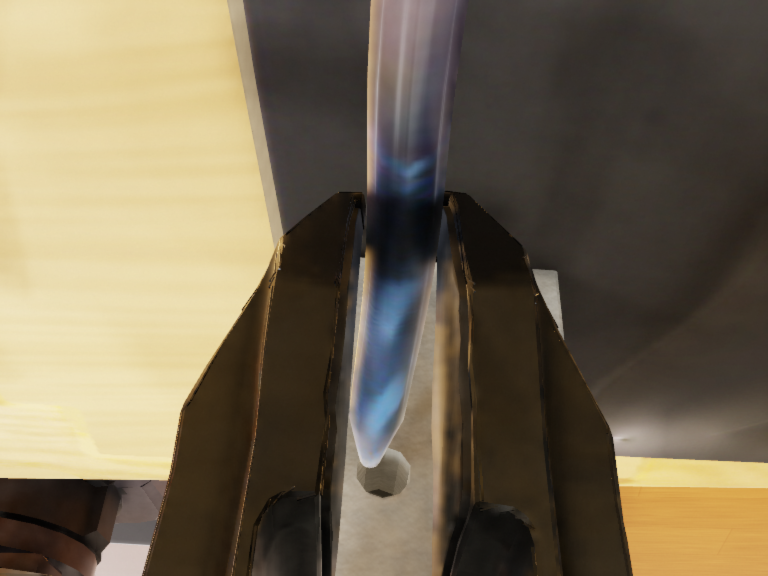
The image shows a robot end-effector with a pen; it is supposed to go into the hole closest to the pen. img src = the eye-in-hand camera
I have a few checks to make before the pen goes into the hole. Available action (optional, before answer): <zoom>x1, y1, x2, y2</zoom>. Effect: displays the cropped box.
<zoom>250, 340, 440, 530</zoom>
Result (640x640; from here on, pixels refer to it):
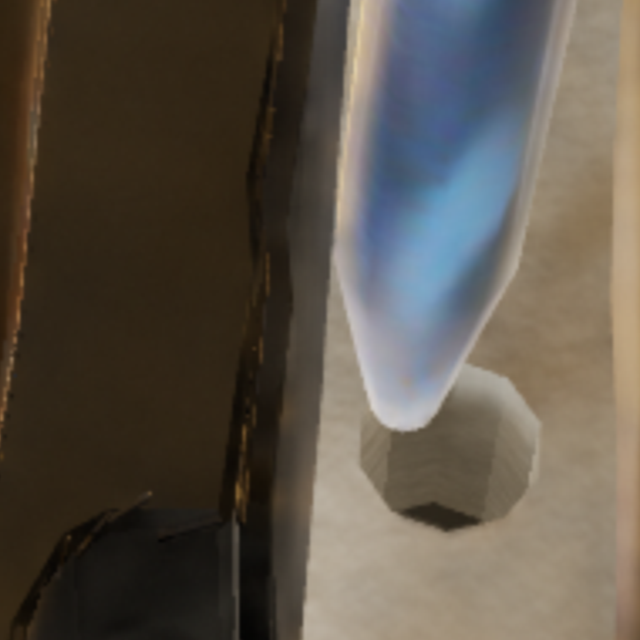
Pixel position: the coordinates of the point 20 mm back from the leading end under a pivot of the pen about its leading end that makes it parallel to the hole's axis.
(424, 233)
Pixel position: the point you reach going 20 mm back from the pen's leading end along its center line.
(421, 233)
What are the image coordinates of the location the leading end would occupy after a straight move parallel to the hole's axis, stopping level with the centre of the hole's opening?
(401, 432)
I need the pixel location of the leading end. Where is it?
(405, 400)
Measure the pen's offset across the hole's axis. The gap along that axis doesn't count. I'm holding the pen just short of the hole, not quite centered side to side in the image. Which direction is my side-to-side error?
Leftward.
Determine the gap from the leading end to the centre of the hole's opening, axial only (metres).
0.0043 m
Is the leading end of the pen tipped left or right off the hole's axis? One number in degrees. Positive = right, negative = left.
0
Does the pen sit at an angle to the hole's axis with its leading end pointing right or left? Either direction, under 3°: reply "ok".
ok
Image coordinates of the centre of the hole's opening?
(450, 443)
